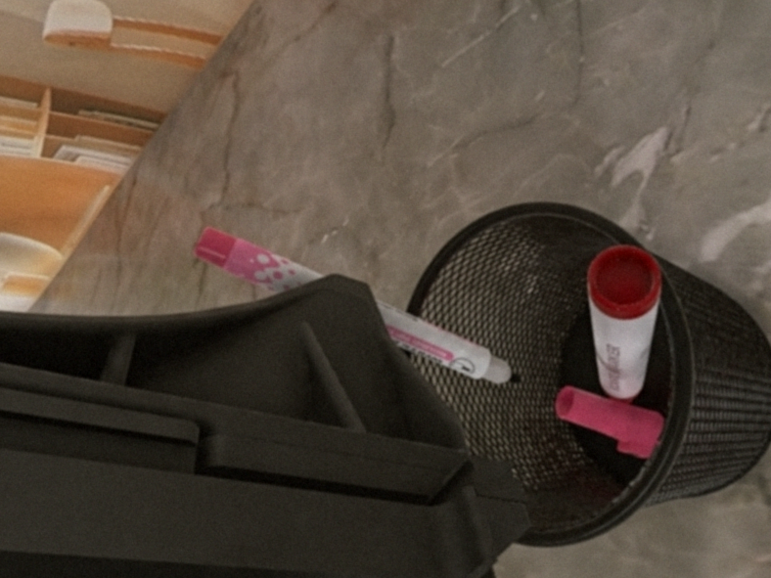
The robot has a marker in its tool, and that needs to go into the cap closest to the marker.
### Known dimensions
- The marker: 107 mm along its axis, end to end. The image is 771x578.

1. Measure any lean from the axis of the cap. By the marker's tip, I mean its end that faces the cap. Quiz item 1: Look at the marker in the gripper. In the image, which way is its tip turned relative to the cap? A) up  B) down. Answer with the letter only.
B

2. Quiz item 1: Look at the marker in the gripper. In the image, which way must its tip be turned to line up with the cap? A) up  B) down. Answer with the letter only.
A

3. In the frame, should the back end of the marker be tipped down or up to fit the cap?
down

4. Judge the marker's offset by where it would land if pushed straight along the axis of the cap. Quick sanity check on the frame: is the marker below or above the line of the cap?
Above

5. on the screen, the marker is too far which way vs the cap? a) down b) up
b

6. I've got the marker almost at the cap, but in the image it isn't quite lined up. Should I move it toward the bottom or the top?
bottom
